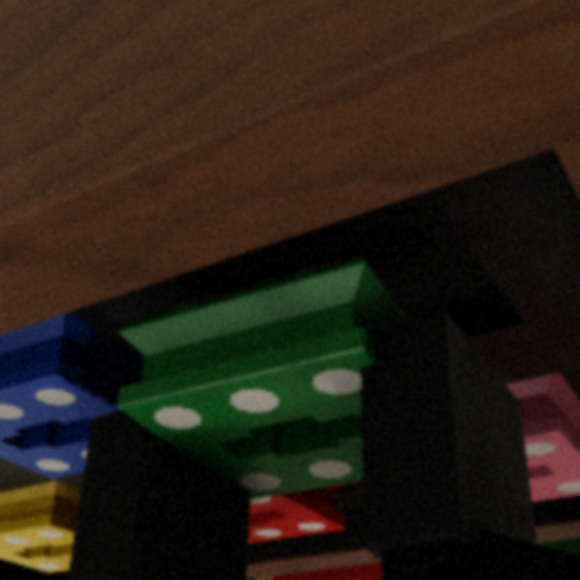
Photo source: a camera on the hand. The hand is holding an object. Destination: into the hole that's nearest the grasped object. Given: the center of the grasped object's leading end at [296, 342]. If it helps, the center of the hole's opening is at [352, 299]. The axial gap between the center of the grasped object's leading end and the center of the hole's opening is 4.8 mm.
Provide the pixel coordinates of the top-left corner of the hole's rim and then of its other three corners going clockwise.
[164, 274], [423, 185], [527, 323], [304, 378]
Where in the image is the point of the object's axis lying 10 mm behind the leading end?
[295, 428]
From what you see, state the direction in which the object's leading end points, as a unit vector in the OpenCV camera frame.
[0.04, -0.87, 0.49]
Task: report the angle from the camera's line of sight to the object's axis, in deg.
58 deg
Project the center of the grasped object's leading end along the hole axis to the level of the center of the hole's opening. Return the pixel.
[297, 302]
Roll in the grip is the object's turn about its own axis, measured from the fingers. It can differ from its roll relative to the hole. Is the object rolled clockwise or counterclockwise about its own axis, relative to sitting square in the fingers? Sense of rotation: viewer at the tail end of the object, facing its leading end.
Clockwise
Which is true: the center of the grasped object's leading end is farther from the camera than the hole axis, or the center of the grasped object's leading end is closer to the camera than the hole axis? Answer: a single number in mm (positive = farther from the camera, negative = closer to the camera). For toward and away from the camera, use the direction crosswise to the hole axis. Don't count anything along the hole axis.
0
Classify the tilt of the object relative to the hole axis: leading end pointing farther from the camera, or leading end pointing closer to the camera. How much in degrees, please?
Farther, 4 deg
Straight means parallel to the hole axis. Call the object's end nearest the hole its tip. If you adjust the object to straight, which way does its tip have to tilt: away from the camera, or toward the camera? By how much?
Toward the camera, 4 degrees
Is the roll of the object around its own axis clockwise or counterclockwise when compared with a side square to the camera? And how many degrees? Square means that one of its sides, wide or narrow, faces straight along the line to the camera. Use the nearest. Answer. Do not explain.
Counterclockwise, 27 deg
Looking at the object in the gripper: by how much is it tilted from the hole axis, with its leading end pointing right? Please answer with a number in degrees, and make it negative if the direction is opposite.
0
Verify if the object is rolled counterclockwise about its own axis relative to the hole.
No
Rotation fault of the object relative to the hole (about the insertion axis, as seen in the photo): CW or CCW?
CW
